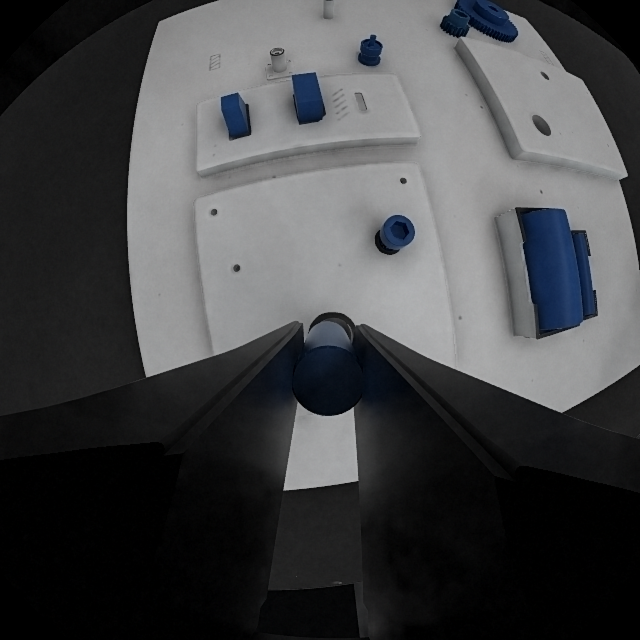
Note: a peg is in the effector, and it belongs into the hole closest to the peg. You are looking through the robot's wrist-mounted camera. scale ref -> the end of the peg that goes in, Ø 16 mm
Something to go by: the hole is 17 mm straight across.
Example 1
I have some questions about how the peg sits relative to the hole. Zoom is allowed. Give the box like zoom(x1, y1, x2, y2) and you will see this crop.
zoom(280, 310, 380, 410)
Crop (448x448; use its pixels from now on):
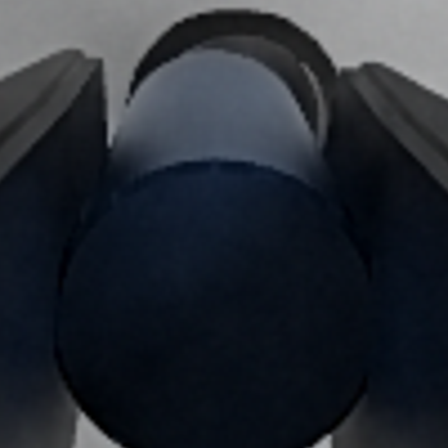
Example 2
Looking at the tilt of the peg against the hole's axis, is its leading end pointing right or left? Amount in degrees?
1.0 deg right
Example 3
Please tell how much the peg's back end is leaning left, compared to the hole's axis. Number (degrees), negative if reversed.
1.0
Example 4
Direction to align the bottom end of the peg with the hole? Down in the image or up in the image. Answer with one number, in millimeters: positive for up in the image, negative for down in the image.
0.2
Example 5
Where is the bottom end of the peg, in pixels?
[212, 142]
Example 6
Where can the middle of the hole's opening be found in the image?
[238, 123]
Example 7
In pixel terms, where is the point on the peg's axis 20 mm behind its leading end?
[214, 192]
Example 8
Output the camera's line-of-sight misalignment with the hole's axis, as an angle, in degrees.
6.7
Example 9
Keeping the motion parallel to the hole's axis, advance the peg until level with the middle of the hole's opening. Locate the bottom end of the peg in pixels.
[209, 126]
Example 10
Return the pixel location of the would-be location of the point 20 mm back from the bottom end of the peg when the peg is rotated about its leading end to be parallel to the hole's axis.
[219, 176]
